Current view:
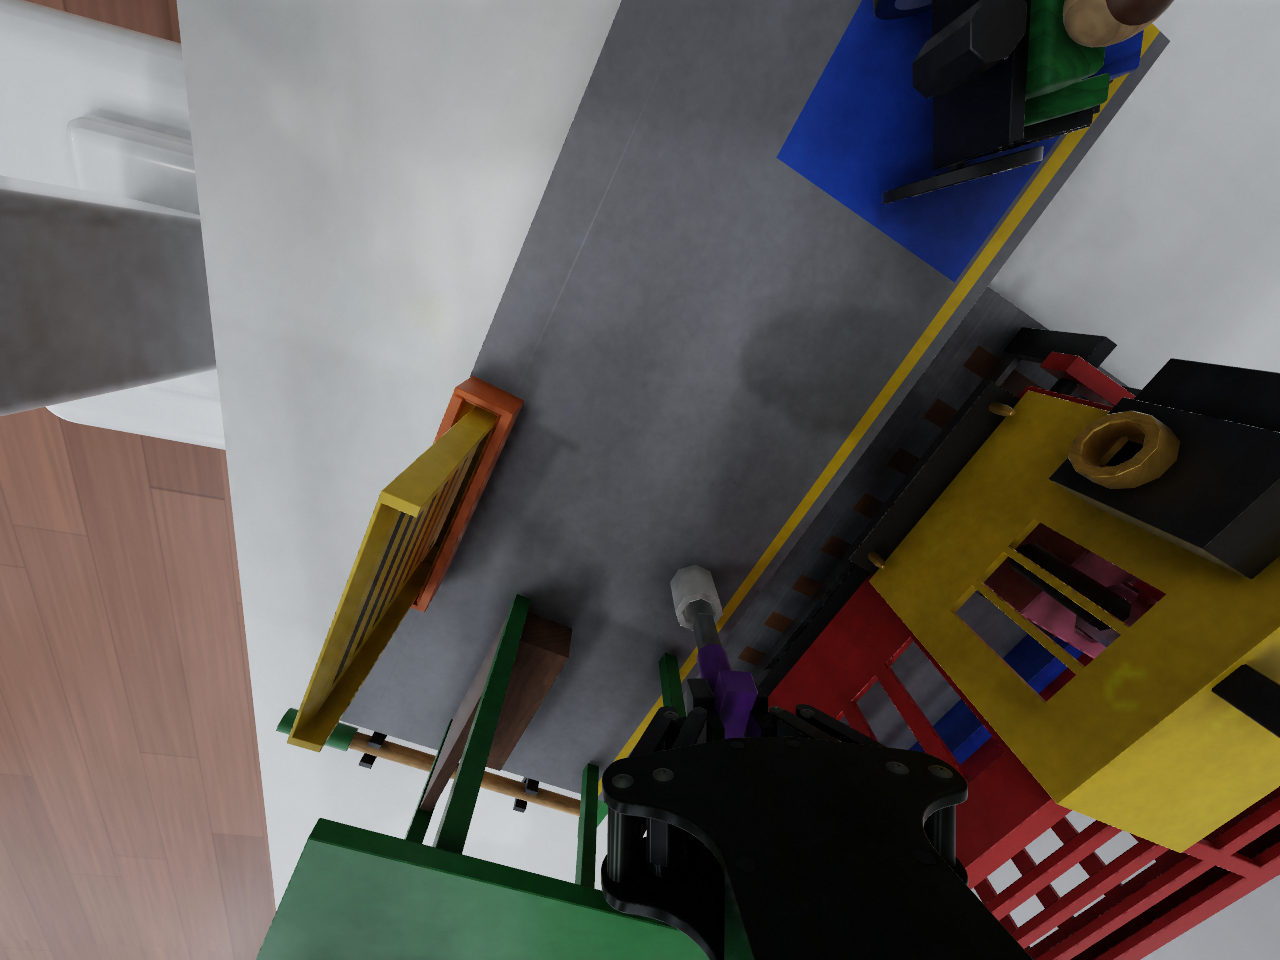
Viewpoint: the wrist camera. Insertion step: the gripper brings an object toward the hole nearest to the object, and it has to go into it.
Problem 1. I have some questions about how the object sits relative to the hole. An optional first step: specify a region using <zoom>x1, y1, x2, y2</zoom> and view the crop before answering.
<zoom>630, 580, 730, 680</zoom>
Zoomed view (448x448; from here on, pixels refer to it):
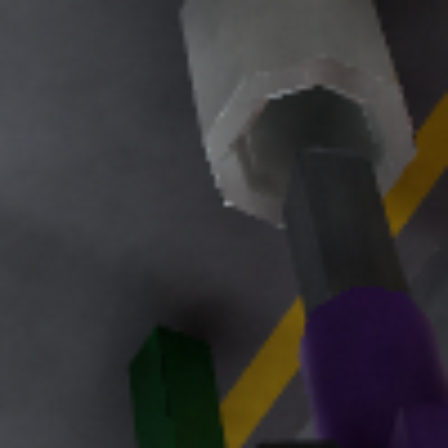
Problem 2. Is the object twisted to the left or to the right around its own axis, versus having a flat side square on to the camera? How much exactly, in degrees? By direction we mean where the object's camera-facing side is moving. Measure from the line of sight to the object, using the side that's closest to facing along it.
Right, 23 degrees
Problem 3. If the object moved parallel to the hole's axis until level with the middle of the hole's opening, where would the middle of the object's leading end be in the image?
(310, 126)
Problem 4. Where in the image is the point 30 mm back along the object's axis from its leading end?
(376, 383)
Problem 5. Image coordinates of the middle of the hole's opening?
(311, 146)
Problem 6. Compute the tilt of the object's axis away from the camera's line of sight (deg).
40 degrees
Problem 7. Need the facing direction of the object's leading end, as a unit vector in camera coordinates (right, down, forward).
[-0.05, -0.39, 0.92]
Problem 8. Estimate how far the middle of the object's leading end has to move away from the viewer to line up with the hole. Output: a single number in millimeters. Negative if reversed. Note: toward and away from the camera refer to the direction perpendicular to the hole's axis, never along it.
2.6
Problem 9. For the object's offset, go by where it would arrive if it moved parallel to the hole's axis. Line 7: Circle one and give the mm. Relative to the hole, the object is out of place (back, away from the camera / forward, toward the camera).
Forward, toward the camera, 2.6 mm
